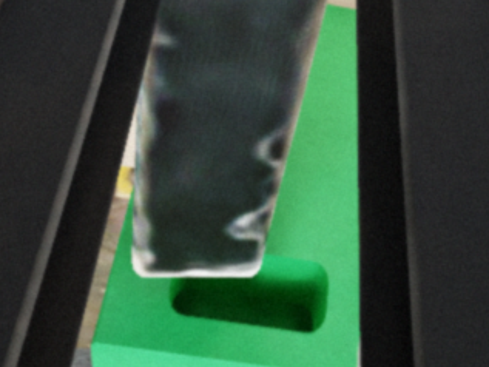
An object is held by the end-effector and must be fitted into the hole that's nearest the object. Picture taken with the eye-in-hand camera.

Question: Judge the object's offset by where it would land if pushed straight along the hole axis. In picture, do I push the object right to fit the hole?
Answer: Yes
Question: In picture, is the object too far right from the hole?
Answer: No
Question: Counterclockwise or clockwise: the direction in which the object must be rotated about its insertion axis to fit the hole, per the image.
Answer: clockwise
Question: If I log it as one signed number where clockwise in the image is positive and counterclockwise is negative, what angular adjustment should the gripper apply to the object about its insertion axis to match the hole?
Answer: 10°
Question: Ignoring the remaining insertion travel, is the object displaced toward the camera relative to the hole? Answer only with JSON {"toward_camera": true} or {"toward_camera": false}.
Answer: {"toward_camera": false}
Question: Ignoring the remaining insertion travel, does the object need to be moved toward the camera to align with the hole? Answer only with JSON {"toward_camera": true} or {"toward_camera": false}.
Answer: {"toward_camera": true}
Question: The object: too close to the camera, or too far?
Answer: Too far
